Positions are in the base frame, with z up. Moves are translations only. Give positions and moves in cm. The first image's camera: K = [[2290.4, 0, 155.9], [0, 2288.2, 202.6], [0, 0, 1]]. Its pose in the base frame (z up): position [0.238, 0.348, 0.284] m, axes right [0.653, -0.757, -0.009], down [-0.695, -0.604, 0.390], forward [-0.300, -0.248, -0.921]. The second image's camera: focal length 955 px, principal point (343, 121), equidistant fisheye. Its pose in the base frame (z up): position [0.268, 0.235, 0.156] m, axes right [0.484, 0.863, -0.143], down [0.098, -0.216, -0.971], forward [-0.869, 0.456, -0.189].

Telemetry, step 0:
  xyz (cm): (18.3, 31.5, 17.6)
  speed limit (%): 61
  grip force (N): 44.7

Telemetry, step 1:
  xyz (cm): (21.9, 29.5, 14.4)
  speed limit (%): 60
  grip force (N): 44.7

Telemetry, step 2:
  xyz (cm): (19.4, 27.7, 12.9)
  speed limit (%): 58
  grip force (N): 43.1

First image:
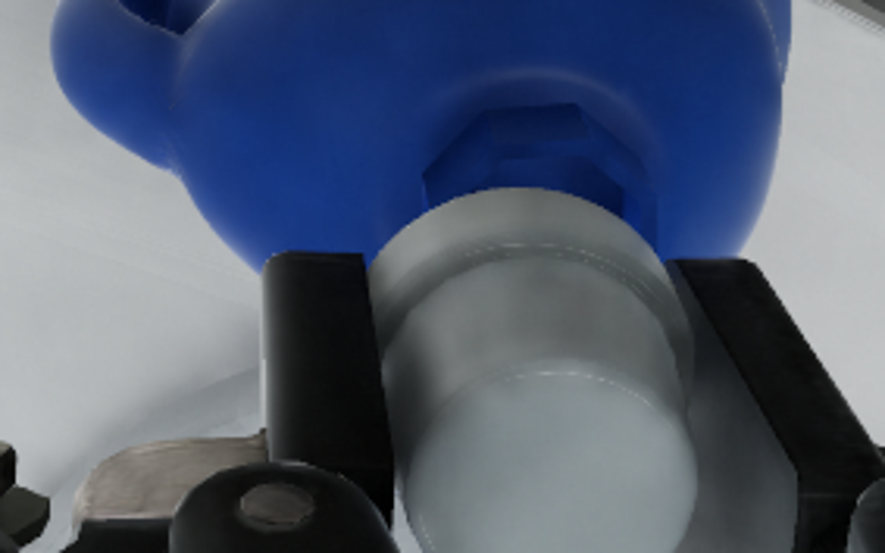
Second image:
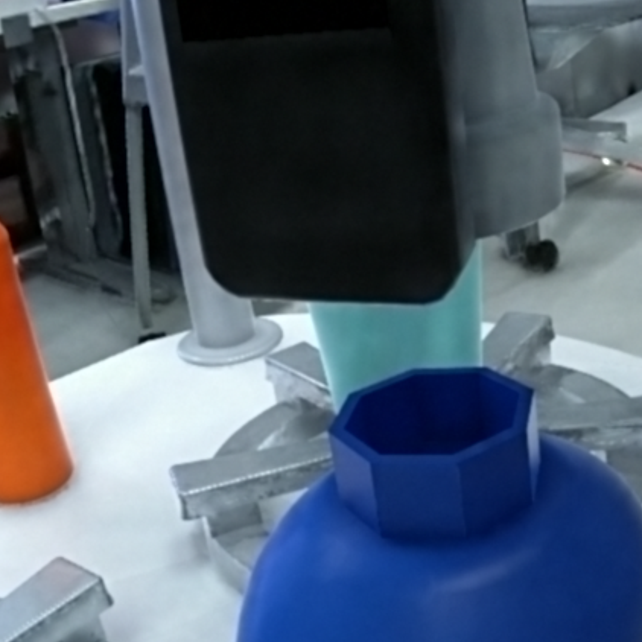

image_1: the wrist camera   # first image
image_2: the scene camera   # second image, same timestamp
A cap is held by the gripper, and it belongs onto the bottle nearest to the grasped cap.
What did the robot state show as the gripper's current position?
(19.4, 27.7, 12.9)
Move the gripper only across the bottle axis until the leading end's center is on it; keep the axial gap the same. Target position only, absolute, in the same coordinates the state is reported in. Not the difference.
(19.7, 27.3, 12.9)
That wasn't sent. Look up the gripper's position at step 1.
(21.9, 29.5, 14.4)
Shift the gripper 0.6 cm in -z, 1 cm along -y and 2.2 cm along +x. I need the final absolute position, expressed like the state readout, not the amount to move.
(21.6, 26.7, 12.3)
